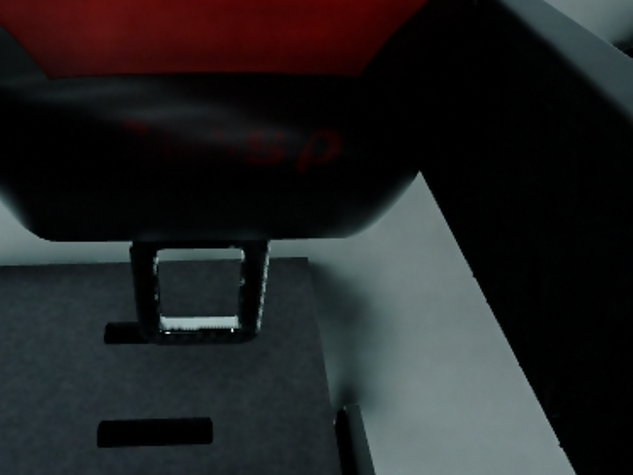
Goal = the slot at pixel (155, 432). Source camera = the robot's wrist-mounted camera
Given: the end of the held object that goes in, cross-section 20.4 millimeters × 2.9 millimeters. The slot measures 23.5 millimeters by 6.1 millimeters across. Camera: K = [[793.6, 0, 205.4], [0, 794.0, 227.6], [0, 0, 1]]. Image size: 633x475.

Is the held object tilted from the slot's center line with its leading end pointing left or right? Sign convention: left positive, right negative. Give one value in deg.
1
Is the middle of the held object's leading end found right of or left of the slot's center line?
right
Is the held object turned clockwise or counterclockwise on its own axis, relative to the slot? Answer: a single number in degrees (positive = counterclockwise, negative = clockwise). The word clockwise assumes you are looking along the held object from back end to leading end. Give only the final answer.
0
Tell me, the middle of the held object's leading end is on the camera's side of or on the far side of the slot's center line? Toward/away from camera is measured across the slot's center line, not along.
camera's side
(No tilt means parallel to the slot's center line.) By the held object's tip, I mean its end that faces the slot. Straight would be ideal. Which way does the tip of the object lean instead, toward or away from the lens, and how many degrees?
Away from the lens, 7°
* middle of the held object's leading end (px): (199, 338)
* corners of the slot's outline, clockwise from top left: (98, 420), (212, 417), (213, 443), (96, 447)
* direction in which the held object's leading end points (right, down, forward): [-0.01, 0.61, 0.79]
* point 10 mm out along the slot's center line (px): (152, 406)
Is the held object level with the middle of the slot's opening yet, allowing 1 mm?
no
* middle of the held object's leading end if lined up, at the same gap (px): (144, 337)
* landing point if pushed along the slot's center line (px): (202, 433)
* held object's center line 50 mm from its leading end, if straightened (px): (192, 107)
